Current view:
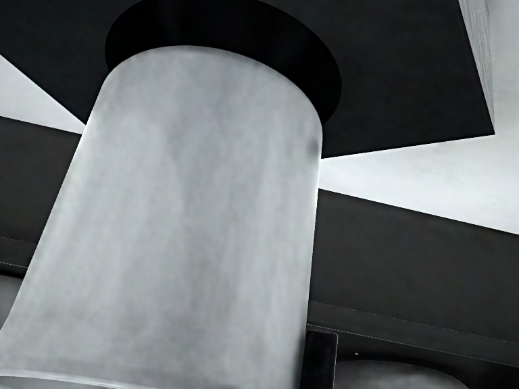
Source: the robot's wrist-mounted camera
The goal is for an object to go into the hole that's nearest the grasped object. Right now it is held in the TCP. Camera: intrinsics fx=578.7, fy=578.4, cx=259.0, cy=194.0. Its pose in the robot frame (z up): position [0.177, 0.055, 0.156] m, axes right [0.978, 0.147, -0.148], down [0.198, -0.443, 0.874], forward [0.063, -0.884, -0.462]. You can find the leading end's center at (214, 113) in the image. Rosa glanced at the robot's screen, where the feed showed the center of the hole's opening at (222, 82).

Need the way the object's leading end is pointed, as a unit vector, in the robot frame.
[0.01, 0.02, -1.00]
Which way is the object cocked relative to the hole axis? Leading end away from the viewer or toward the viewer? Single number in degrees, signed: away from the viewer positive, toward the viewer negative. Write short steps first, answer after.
If it were straight, the object would be seen about 55° from end-on
It's seen about 56° from end-on
Its back end leans 56 - 55 = 1° away from the viewer, so its leading end points toward the viewer
Answer: -1
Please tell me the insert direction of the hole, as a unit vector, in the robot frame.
[0.00, 0.00, -1.00]
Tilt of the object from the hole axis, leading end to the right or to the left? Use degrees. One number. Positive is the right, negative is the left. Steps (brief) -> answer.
Leading end at (214, 113)
50 mm back along its center line: (176, 275)
If it were straight, that would be at (177, 275)
The difference has a component of 1.3 px to the left
At about 4.02 px/mm, that's 1.3 / 4.02 = 0.3 mm
Its back end leans asin(0.3 / 50) = 0° that way
Answer: 0
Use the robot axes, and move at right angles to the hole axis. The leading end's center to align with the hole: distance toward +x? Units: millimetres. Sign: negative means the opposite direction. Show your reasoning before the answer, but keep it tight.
Move to the right ≈ 0.3 mm, along [1.00, -0.05, 0.00]
Move away from the viewer ≈ -3.0 mm, along [-0.05, -1.00, 0.00]
x: 0.3 × 1.0 + -3.0 × -0.05 = 0.4 mm
Answer: 0.4
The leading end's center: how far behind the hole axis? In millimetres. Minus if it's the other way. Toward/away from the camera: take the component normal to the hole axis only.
3.0
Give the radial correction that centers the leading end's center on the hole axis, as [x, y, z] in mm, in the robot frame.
[0.5, 3.0, 0.0]
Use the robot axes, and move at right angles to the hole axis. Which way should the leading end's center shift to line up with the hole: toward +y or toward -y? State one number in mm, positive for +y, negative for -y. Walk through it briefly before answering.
Move to the right ≈ 0.3 mm, along [1.00, -0.05, 0.00]
Move away from the viewer ≈ -3.0 mm, along [-0.05, -1.00, 0.00]
y: 0.3 × -0.05 + -3.0 × -1.0 = 3.0 mm
Answer: 3.0
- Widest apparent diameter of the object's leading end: 209 px
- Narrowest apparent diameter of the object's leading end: 118 px
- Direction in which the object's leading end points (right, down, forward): [0.16, -0.88, 0.45]
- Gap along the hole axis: 9.1 mm
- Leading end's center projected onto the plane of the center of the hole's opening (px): (220, 88)
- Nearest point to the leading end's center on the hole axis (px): (217, 107)
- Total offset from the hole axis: 3.1 mm
